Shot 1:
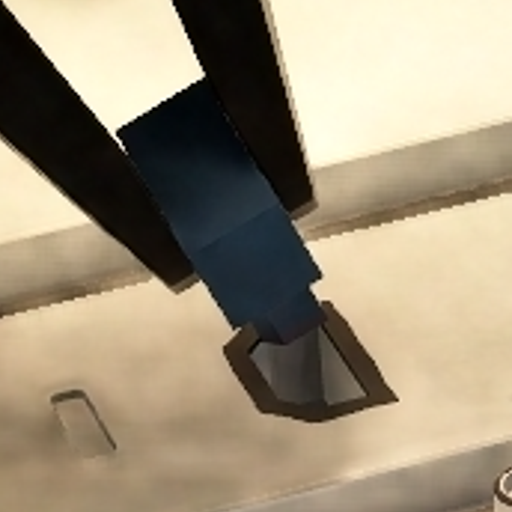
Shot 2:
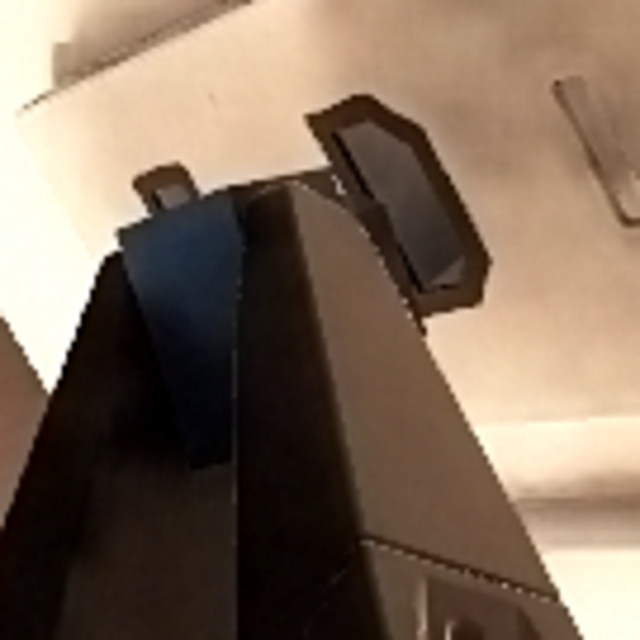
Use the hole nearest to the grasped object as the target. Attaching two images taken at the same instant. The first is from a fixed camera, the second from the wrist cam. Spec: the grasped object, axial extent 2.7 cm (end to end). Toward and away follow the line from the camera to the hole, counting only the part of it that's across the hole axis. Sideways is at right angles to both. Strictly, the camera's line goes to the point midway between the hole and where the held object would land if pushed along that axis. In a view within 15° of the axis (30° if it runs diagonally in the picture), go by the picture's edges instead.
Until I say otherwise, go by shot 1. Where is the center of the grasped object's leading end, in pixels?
(270, 287)
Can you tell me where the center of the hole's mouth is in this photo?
(303, 365)
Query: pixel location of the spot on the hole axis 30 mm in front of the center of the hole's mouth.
(285, 144)
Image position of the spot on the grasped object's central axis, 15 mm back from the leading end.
(229, 220)
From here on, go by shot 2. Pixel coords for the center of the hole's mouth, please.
(405, 206)
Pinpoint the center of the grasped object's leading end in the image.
(371, 280)
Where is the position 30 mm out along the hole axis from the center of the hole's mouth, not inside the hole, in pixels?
(188, 374)
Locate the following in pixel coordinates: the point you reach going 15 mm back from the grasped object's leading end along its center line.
(286, 307)
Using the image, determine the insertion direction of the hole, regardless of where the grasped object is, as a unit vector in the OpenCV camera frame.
[0.72, -0.50, 0.48]
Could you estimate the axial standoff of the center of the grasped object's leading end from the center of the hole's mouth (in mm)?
9.6
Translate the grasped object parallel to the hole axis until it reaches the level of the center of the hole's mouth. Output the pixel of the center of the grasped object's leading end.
(434, 229)
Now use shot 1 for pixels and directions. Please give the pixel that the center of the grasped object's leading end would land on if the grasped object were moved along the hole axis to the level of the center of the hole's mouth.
(276, 356)
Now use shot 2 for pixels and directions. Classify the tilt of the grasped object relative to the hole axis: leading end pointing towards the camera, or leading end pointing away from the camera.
Away
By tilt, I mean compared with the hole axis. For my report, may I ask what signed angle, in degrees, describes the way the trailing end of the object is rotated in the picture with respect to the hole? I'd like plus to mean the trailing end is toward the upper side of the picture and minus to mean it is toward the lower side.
+11°
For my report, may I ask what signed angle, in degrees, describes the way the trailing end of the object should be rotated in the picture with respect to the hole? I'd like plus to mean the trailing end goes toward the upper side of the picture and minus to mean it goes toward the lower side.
-11°
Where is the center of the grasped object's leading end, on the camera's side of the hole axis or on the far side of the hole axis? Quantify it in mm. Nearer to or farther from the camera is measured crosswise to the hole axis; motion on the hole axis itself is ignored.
1.4 mm to the camera's side
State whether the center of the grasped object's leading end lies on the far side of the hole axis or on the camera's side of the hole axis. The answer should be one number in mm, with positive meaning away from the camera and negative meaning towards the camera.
-1.4
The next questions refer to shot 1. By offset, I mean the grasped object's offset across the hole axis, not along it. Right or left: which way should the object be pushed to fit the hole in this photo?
It should be pushed to the right.
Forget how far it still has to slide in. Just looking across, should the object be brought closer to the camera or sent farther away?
closer
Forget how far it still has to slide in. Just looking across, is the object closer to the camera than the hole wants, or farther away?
farther away
